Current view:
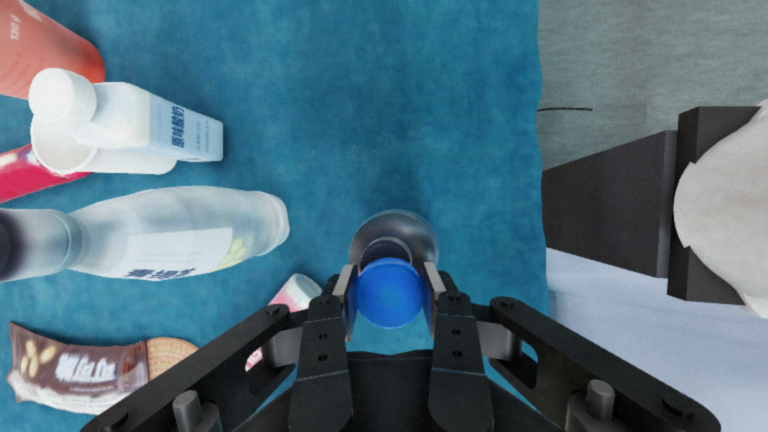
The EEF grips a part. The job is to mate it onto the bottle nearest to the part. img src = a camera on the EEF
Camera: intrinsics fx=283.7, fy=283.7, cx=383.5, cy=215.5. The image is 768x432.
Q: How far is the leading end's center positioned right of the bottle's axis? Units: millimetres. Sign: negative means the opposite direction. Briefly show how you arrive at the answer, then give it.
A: Leading end at (389, 287), bottle at (384, 265)
Gap along the axis ≈ 2.2 mm
Pushed straight on, it lands at (389, 286)
Its miss has a component of 5.0 px right
Scale that way ≈ 1.84 px/mm
Offset = 5.0 / 1.84 = 2.7 mm
Answer: 2.7

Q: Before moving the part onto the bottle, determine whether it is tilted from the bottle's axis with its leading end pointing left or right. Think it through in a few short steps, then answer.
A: Leading end at (389, 287)
10 mm back along its center line: (389, 293)
If it were straight, that would be at (387, 292)
The difference has a component of 2.5 px right
At about 2.0 px/mm, that's 2.5 / 2.0 = 1.2 mm
Its tail end leans asin(1.2 / 10) = 7° that way, so its leading end points left
Answer: Left

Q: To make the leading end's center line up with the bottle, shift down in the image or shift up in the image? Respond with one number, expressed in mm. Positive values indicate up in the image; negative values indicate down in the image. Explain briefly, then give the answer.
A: Leading end at (389, 287), bottle at (384, 265)
Gap along the axis ≈ 2.2 mm
Pushed straight on, it lands at (389, 286)
Its miss has a component of 20.6 px down in the image
Scale that way ≈ 1.85 px/mm
Offset = 20.6 / 1.85 = 11.1 mm
Answer: 11.1
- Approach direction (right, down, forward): [0.12, -0.01, 0.99]
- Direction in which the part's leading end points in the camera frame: [0.00, -0.02, 1.00]
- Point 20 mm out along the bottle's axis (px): (379, 273)
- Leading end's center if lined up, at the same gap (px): (384, 266)
